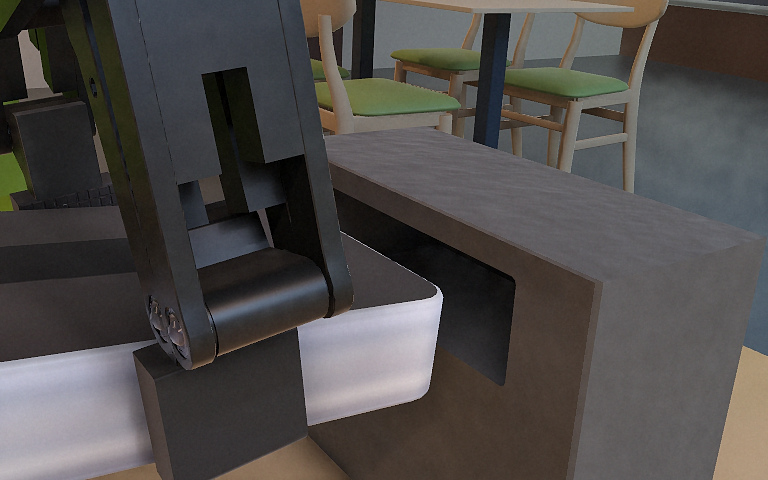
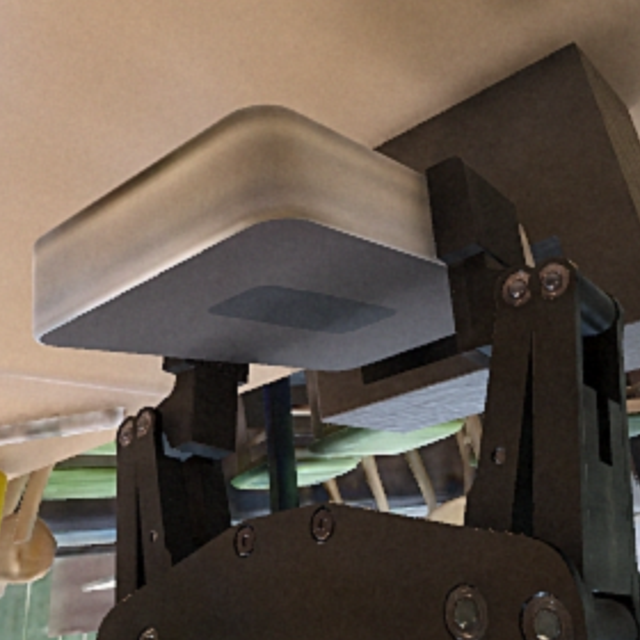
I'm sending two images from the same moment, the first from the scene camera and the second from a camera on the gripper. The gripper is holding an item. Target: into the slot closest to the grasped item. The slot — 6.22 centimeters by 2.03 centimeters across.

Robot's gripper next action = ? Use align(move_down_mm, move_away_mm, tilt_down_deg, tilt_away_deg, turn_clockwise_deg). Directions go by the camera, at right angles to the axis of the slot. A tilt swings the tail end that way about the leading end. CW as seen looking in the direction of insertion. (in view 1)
align(0.0, 0.0, 5, 3, 0)
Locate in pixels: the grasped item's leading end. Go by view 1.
(353, 282)
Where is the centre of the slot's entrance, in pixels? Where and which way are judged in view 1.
(401, 271)
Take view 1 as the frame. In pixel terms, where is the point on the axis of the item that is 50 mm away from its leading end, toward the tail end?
(77, 317)
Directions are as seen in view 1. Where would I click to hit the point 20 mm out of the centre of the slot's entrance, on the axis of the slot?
(311, 291)
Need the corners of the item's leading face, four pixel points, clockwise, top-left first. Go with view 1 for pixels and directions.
(289, 199), (451, 291), (435, 388), (282, 276)
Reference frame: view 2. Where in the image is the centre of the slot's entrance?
(454, 314)
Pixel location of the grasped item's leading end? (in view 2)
(431, 305)
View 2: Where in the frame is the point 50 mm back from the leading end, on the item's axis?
(296, 272)
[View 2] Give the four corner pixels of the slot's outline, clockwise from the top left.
(353, 315), (556, 234), (580, 313), (363, 386)
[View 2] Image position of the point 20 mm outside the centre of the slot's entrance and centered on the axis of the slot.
(411, 297)
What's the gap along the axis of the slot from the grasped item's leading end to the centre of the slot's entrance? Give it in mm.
11.0 mm
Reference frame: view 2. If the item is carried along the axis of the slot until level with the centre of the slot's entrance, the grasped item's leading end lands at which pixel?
(454, 314)
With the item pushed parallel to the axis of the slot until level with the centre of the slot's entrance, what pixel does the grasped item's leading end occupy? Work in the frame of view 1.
(401, 272)
